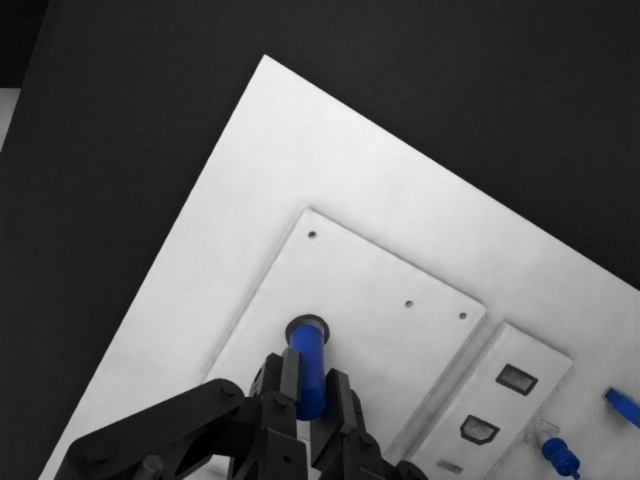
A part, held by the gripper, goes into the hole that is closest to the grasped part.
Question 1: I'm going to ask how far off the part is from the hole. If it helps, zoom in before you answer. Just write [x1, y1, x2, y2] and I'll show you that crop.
[230, 270, 380, 420]
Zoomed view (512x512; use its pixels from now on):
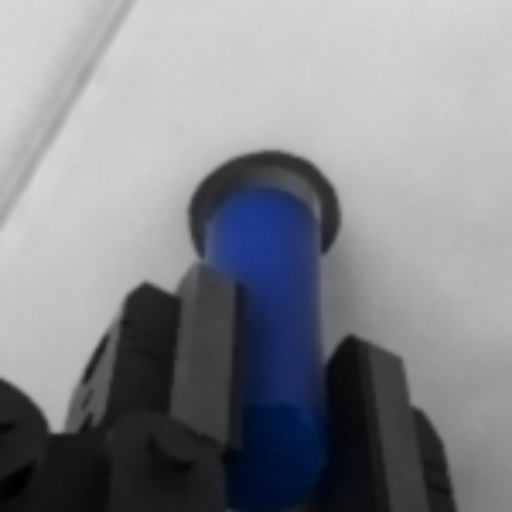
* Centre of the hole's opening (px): (263, 219)
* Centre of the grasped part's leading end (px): (263, 236)
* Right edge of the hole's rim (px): (321, 206)
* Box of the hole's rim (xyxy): [204, 166, 321, 271]
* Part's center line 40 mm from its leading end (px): (258, 411)
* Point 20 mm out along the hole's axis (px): (278, 292)
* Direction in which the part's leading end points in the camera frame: [-0.01, -0.33, 0.94]
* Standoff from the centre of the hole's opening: 4.0 mm
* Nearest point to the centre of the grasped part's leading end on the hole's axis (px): (266, 233)
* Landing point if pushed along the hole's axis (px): (260, 222)
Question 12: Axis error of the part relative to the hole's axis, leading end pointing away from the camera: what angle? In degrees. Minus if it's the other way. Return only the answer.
0
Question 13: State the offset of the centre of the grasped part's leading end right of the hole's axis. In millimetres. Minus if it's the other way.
-0.4
